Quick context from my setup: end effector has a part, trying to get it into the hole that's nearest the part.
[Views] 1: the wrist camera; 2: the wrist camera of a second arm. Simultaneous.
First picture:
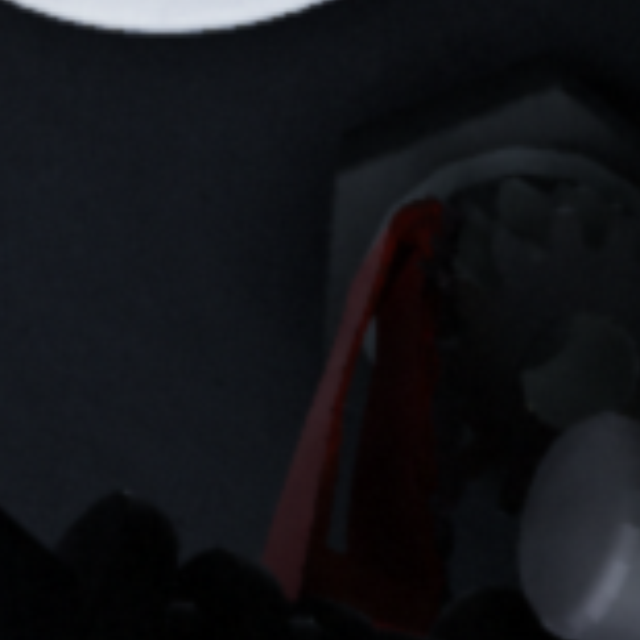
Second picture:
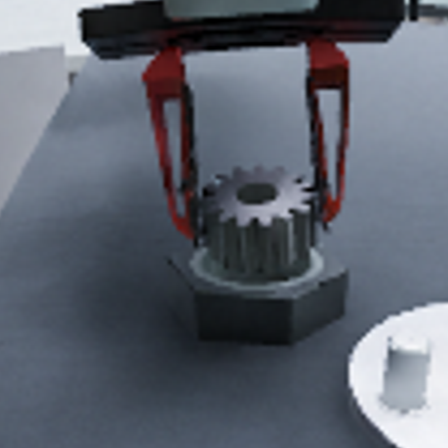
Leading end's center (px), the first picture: (523, 320)
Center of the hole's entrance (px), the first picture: (522, 307)
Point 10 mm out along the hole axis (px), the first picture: (530, 336)
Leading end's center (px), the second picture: (261, 243)
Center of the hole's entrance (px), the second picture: (256, 261)
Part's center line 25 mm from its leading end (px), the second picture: (257, 194)
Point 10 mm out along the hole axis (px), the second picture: (256, 239)
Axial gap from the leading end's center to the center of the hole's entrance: 8.8 mm
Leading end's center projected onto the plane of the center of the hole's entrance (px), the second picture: (261, 262)
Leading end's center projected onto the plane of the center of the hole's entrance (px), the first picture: (517, 295)
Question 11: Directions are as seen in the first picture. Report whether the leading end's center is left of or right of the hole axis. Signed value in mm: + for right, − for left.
-0.4
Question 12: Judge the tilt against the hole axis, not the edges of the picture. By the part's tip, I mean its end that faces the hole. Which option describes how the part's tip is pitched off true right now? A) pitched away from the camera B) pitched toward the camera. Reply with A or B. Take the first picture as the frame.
A
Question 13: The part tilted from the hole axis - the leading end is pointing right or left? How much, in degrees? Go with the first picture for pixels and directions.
Left, 12°
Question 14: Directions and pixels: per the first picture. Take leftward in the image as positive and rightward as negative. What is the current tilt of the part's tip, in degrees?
12°
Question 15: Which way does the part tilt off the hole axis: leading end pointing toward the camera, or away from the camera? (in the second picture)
Away
